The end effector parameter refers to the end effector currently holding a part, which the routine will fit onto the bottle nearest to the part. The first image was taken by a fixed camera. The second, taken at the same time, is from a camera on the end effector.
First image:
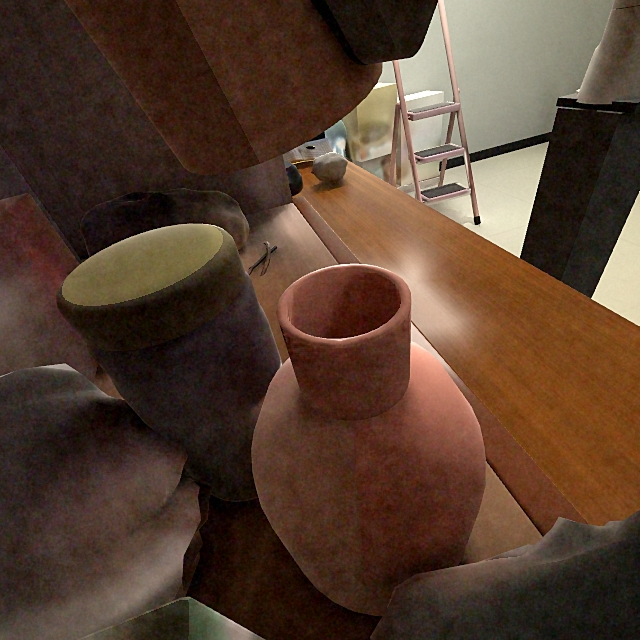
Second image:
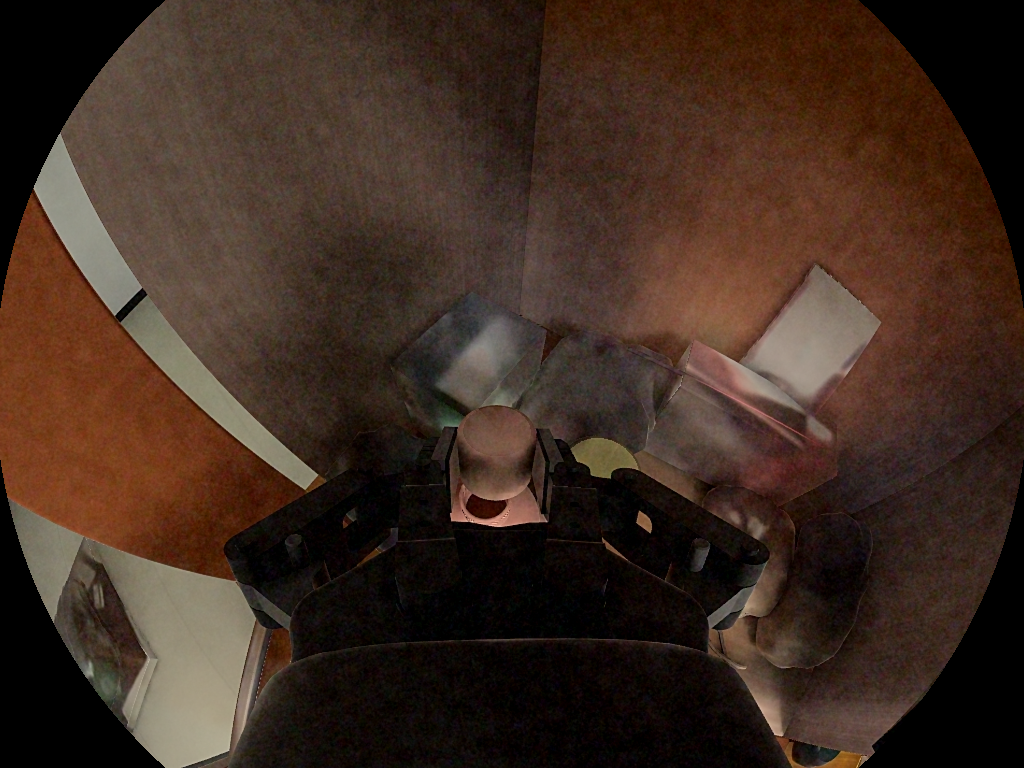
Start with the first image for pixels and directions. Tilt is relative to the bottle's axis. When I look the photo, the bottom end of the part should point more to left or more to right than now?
left

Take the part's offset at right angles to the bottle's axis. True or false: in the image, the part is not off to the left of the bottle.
False

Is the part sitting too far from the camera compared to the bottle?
Yes

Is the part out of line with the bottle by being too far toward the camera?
No

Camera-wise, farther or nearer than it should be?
Farther

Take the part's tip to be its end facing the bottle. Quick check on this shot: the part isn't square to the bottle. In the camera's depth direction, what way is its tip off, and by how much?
Away from the camera, 12°
